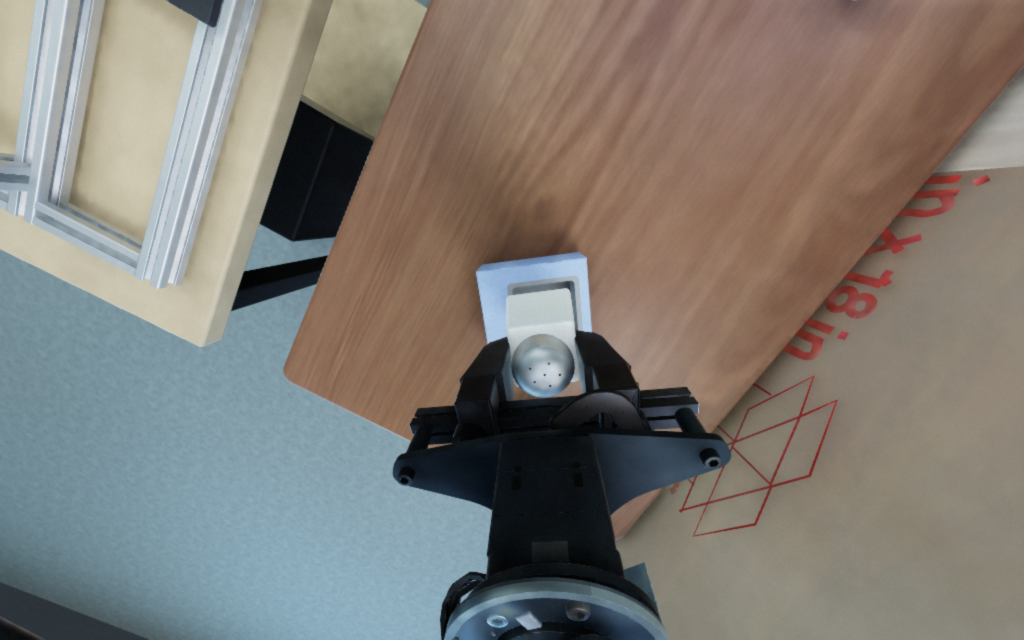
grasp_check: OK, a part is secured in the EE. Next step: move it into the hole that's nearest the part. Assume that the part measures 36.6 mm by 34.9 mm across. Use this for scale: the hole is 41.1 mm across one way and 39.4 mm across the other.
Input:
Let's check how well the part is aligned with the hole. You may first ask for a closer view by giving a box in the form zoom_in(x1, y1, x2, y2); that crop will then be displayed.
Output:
zoom_in(430, 230, 630, 430)
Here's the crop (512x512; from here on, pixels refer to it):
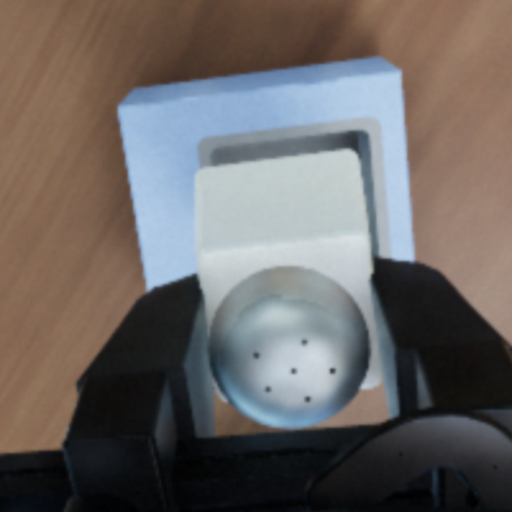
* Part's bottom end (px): (284,231)
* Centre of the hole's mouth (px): (296,211)
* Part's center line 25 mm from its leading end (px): (287,266)
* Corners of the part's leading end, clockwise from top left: (194,167), (356,146), (371,293), (215,311)
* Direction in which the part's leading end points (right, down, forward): [0.06, -0.28, 0.96]
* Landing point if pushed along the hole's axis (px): (279,198)
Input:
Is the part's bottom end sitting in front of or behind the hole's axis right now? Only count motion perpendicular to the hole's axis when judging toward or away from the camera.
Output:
In front
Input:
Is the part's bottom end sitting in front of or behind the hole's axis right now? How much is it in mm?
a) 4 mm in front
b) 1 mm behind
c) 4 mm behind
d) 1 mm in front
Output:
a
